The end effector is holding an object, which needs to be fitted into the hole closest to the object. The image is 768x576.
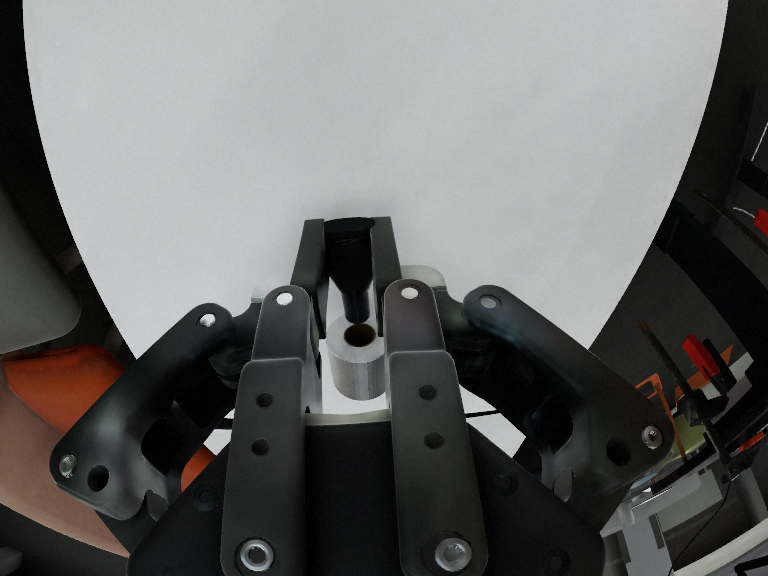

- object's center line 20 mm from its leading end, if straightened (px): (355, 277)
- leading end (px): (357, 314)
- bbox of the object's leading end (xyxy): [345, 304, 370, 324]
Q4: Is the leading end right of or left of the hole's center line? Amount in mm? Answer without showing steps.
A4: 0.3 mm left
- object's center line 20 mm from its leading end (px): (353, 281)
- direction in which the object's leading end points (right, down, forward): [0.02, 0.68, 0.73]
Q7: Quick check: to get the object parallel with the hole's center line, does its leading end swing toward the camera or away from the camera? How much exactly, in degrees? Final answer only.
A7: 6° toward
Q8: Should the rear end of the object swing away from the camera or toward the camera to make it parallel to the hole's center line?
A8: away
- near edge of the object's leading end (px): (358, 324)
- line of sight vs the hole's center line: 42°
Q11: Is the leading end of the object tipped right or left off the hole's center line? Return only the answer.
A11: right
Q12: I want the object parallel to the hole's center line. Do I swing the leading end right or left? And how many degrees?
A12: 2° left
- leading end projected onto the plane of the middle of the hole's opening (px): (358, 330)
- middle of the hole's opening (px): (359, 334)
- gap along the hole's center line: 10.2 mm
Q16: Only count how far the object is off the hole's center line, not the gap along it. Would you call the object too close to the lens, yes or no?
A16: No
